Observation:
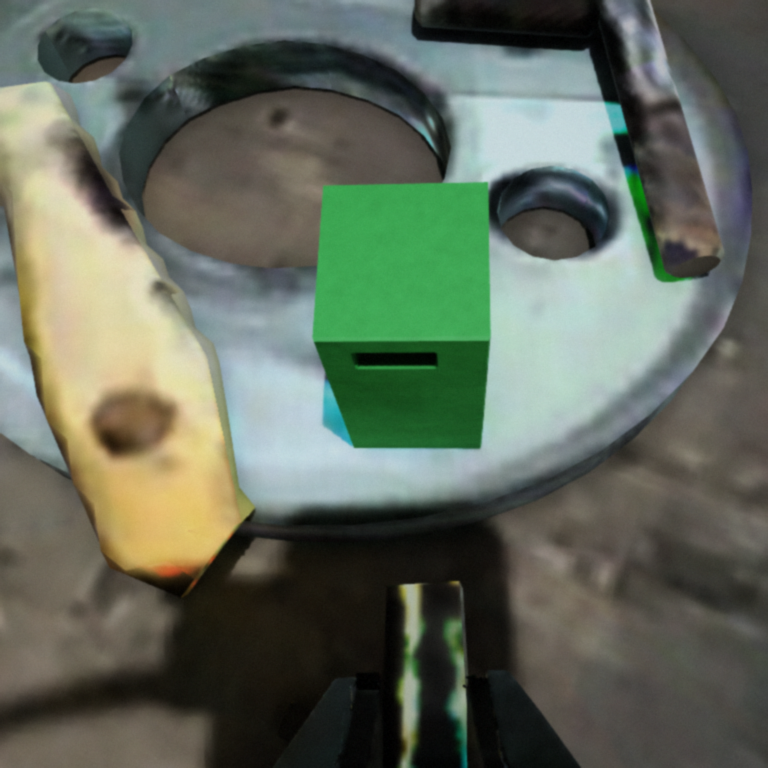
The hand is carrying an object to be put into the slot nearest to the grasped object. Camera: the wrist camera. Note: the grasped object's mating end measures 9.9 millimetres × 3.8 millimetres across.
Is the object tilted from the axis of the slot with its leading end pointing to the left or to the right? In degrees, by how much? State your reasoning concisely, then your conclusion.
Leading end at [425, 586]
10 mm back along its center line: [425, 666]
If it were straight, that would be at [423, 668]
The difference has a component of 1.7 px to the right
At about 8.1 px/mm, that's 1.7 / 8.1 = 0.2 mm
Its rear end leans asin(0.2 / 10) = 1° that way, so its leading end points to the left
Answer: Left, 1°
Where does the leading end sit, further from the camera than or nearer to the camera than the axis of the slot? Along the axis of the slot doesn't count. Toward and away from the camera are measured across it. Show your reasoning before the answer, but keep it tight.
Leading end at [425, 586], slot at [395, 361]
Gap along the axis ≈ 30.6 mm
Pushed straight in, it lands at [428, 368]
Its miss has a component of 7.1 px further from the camera
Scale that way ≈ 2.8 px/mm
Offset = 7.1 / 2.8 = 2.5 mm
Answer: Further
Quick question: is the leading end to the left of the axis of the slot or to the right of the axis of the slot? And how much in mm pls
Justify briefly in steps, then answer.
Leading end at [425, 586], slot at [395, 361]
Gap along the axis ≈ 30.6 mm
Pushed straight in, it lands at [428, 368]
Its miss has a component of 33.2 px to the right
Scale that way ≈ 7.07 px/mm
Offset = 33.2 / 7.07 = 4.7 mm
Answer: Right, 4.7 mm
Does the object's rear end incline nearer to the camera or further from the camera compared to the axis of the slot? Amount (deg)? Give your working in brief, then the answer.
Leading end at [425, 586]
10 mm back along its center line: [425, 666]
If it were straight, that would be at [423, 668]
The difference has a component of 0.9 px nearer to the camera
At about 0.51 px/mm, that's 0.9 / 0.51 = 1.8 mm
Its rear end leans asin(1.8 / 10) = 10° that way, so its leading end points further from the camera
Answer: Nearer, 10°
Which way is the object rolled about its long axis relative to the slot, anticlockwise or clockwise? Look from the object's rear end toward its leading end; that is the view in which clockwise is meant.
Anticlockwise
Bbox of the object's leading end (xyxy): [385, 580, 463, 593]
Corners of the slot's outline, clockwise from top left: [350, 352], [437, 352], [438, 369], [355, 369]
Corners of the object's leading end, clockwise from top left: [385, 584], [459, 580], [463, 589], [392, 593]
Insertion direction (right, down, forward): [0.03, -0.93, 0.37]
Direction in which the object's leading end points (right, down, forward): [0.01, -0.85, 0.53]
